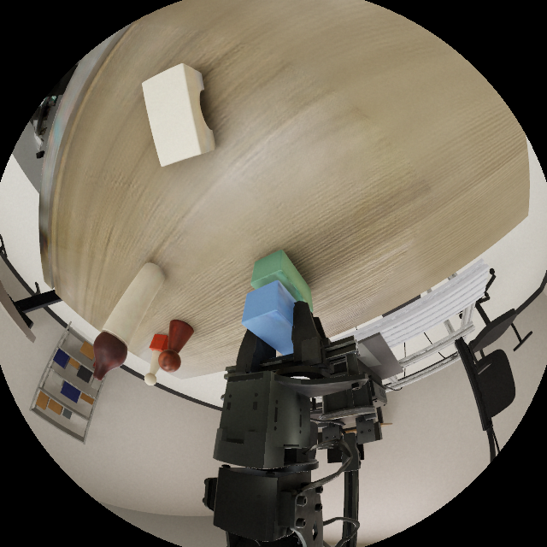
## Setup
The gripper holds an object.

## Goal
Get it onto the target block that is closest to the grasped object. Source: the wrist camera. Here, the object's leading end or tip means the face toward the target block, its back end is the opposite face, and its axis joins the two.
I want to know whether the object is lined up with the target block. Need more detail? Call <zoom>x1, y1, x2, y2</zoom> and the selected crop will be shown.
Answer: <zoom>220, 250, 350, 380</zoom>
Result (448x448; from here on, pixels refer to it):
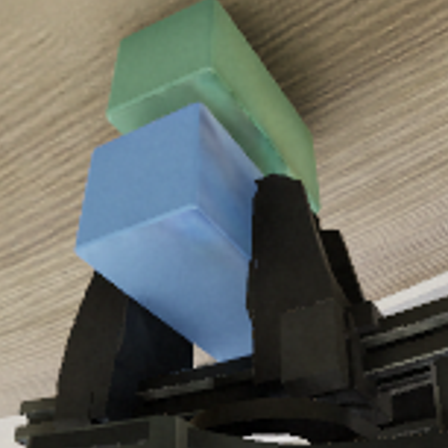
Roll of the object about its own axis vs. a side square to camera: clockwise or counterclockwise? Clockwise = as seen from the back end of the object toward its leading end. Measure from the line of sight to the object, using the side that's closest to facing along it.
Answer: counterclockwise
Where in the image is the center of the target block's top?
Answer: (220, 169)
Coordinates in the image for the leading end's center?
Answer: (218, 202)
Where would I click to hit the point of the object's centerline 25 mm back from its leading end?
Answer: (217, 294)
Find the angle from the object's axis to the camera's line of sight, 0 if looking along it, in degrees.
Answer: 51°
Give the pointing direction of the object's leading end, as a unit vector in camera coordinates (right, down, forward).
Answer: [0.04, -0.65, 0.76]
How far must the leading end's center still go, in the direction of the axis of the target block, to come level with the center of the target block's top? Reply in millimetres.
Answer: 10.9 mm
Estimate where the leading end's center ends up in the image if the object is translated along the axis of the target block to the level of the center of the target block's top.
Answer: (219, 168)
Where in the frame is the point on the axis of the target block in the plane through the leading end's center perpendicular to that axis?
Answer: (220, 203)
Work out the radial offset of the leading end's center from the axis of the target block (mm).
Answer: 0.5 mm
